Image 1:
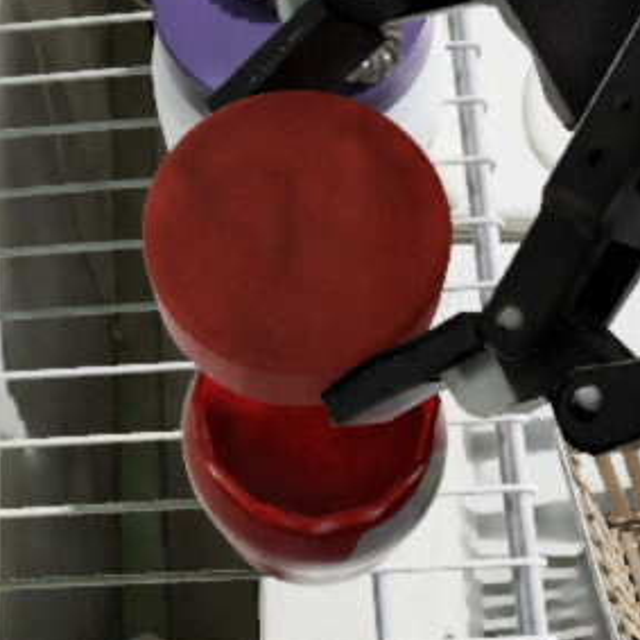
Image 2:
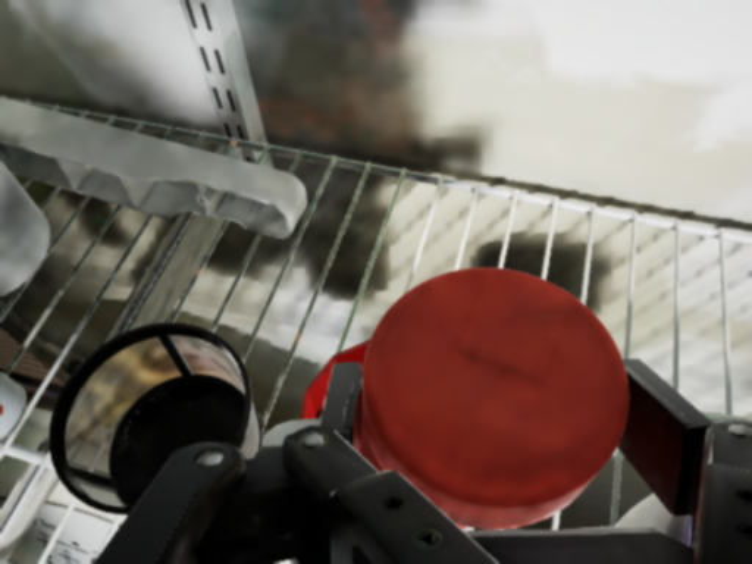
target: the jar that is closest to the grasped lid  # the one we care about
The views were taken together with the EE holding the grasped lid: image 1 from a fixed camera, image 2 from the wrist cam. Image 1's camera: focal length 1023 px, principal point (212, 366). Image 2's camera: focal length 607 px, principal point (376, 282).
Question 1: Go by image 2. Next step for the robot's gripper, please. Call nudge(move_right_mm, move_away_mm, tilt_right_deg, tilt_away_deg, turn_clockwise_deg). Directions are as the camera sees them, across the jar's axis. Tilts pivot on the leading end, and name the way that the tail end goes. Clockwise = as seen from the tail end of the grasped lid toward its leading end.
nudge(-25.0, 0.3, 0, 0, 0)
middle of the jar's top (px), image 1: (314, 398)
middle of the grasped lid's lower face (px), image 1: (296, 267)
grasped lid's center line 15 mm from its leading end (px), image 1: (295, 239)
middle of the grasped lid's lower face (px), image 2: (482, 406)
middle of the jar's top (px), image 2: (392, 419)
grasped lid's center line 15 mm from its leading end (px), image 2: (489, 383)
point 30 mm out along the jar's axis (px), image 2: (390, 377)
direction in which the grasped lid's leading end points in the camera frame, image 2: [0.03, 0.55, 0.83]
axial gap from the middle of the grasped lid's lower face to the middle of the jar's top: 20.2 mm
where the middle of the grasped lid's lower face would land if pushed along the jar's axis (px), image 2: (475, 432)
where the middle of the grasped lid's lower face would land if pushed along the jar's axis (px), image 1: (296, 299)
